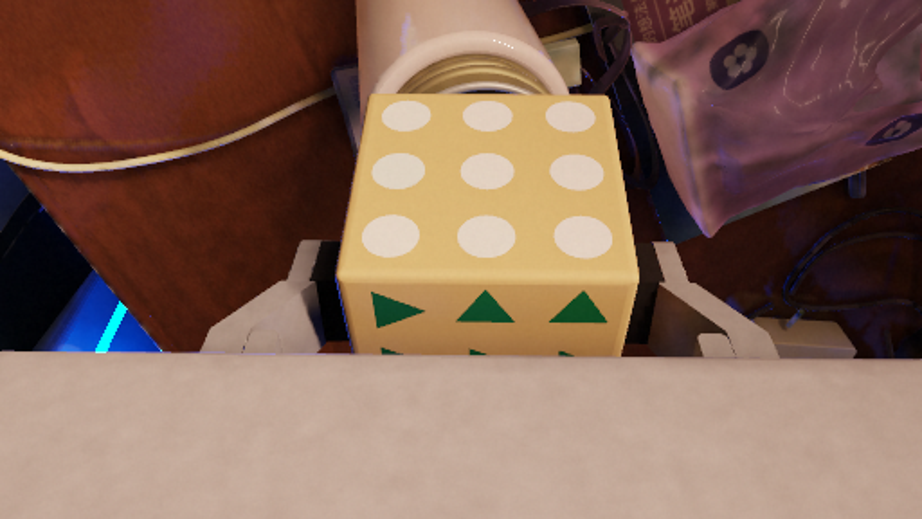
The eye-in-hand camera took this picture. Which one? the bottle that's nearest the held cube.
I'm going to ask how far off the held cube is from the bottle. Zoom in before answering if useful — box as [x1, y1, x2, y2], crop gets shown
[220, 0, 680, 460]
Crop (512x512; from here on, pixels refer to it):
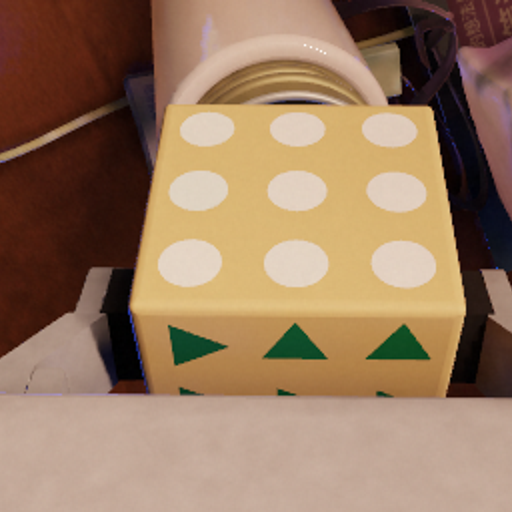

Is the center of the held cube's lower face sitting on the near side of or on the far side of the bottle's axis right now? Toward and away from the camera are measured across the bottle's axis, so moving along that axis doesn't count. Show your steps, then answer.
Leading end at (296, 201), bottle at (289, 193)
Gap along the axis ≈ 11.4 mm
Pushed straight on, it lands at (289, 177)
Its miss has a component of 14.8 px to the near side
Scale that way ≈ 3.44 px/mm
Offset = 14.8 / 3.44 = 4.3 mm
=> near side

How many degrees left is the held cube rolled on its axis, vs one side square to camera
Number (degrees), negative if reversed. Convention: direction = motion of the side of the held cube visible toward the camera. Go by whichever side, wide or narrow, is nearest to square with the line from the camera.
0

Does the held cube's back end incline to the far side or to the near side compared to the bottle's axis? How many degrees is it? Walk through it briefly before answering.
Leading end at (296, 201)
50 mm back along its center line: (295, 373)
If it were straight, that would be at (337, 335)
The difference has a component of 29.6 px to the far side
At about 3.81 px/mm, that's 29.6 / 3.81 = 7.8 mm
Its back end leans asin(7.8 / 50) = 9° that way, so its leading end points to the near side
=> far side, 9°

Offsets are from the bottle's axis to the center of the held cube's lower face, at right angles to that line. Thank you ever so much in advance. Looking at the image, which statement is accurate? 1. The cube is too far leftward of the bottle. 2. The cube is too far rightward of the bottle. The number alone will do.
2

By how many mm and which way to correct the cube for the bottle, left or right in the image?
1.1 mm left
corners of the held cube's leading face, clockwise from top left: (163, 100), (433, 101), (403, 282), (188, 280)
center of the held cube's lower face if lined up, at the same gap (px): (296, 217)
